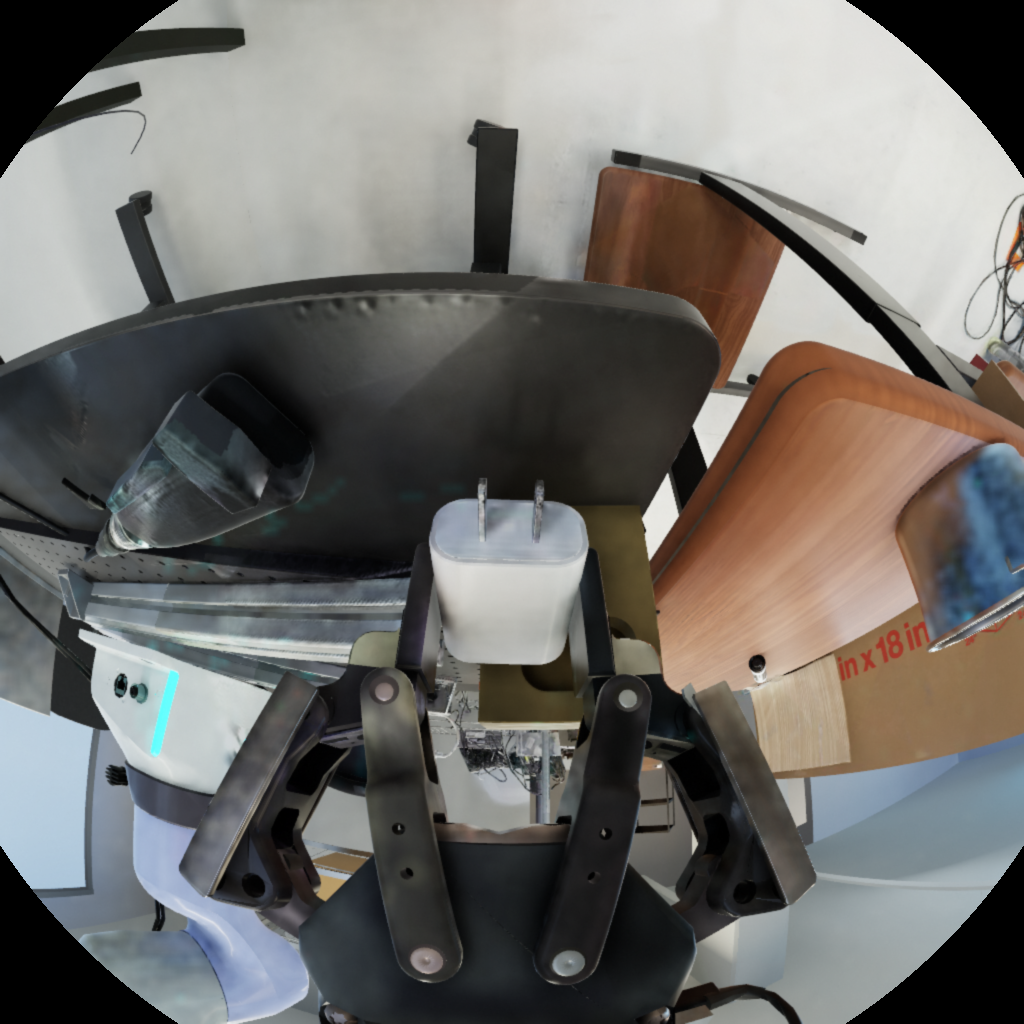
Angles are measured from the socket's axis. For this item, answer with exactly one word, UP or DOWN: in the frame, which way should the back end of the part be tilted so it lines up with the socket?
DOWN
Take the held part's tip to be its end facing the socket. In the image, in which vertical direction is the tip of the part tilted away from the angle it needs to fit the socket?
Down
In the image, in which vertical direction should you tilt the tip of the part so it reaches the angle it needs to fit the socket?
Up
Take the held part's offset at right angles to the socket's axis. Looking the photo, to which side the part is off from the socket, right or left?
Left
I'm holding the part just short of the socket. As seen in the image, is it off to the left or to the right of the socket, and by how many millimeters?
To the left, 26.2 mm
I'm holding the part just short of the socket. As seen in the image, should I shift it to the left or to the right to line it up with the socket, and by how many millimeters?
To the right, 26.2 mm
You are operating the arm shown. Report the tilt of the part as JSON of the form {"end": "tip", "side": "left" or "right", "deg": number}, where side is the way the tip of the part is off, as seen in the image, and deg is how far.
{"end": "tip", "side": "left", "deg": 4}
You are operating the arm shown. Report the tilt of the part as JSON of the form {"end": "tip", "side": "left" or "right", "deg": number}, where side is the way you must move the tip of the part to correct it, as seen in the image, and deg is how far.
{"end": "tip", "side": "right", "deg": 4}
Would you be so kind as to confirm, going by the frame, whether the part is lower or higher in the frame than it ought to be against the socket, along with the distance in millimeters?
Higher, 3.1 mm
